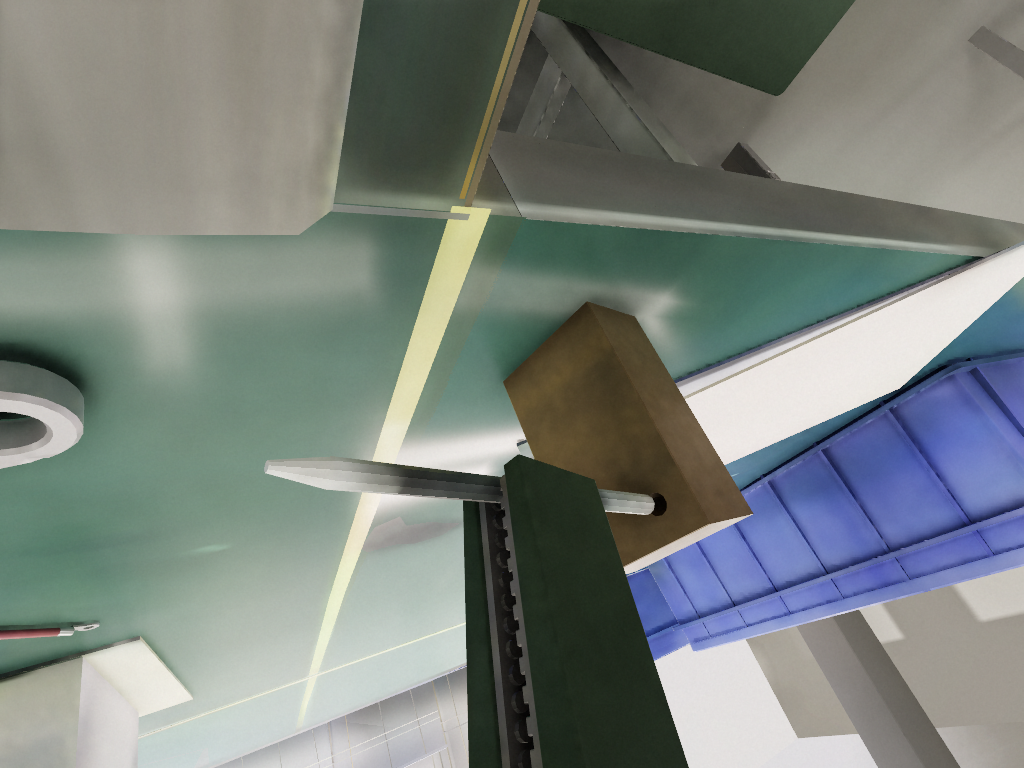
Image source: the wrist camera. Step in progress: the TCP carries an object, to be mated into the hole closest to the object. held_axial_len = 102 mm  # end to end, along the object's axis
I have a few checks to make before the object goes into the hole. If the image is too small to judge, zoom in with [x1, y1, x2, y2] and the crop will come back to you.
[610, 460, 710, 560]
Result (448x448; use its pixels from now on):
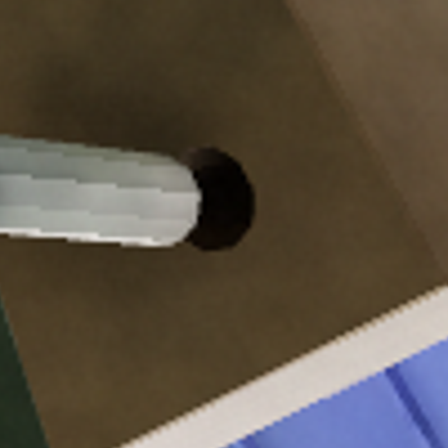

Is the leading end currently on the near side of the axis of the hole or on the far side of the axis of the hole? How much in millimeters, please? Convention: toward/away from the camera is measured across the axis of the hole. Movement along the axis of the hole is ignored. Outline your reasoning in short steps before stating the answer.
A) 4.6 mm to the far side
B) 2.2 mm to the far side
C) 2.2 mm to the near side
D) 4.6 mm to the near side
Leading end at (171, 201), hole at (207, 198)
Gap along the axis ≈ 0.7 mm
Pushed straight in, it lands at (177, 200)
Its miss has a component of 30.3 px to the far side
Scale that way ≈ 13.99 px/mm
Offset = 30.3 / 13.99 = 2.2 mm
Final answer: B
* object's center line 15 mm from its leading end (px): (24, 186)
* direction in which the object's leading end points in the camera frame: [0.74, 0.21, 0.64]
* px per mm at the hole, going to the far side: 14.1
